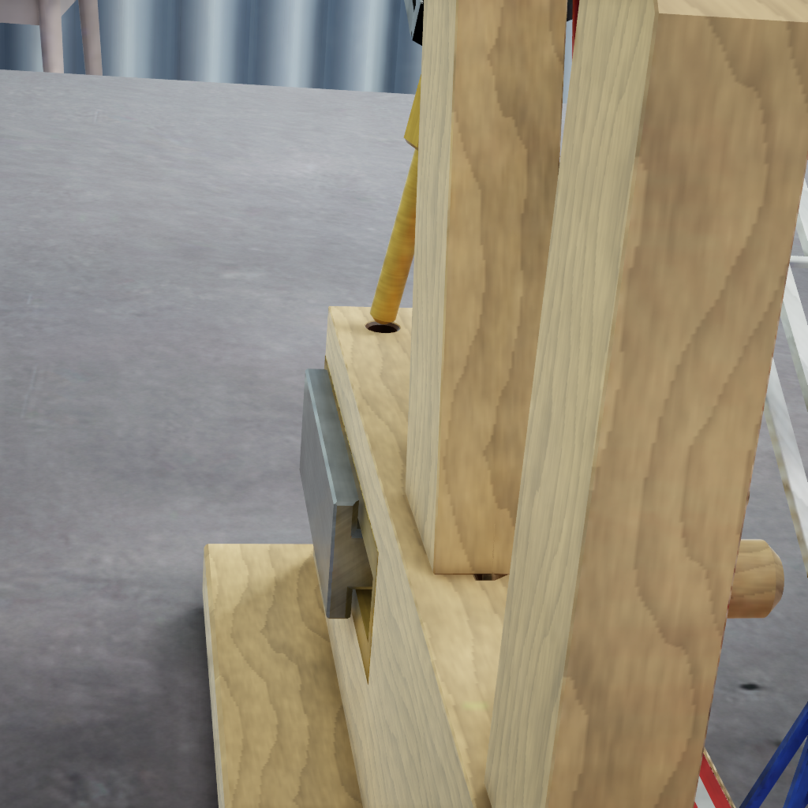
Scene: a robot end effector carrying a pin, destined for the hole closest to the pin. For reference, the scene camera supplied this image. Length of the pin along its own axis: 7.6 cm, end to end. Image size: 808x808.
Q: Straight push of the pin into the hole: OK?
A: Not yet. Tilt the pin's top 10.3° left and 5.1° away from the camera, pivoting on its bottom. Move the pin 2.9 mm away from the camera. Then guide it straight in.
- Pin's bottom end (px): (381, 320)
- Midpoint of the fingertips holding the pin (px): (456, 48)
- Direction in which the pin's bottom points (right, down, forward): [-0.25, 0.85, 0.45]
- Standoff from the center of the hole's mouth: 2.4 mm
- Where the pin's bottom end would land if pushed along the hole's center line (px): (380, 331)
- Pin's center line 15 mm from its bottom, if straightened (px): (386, 256)
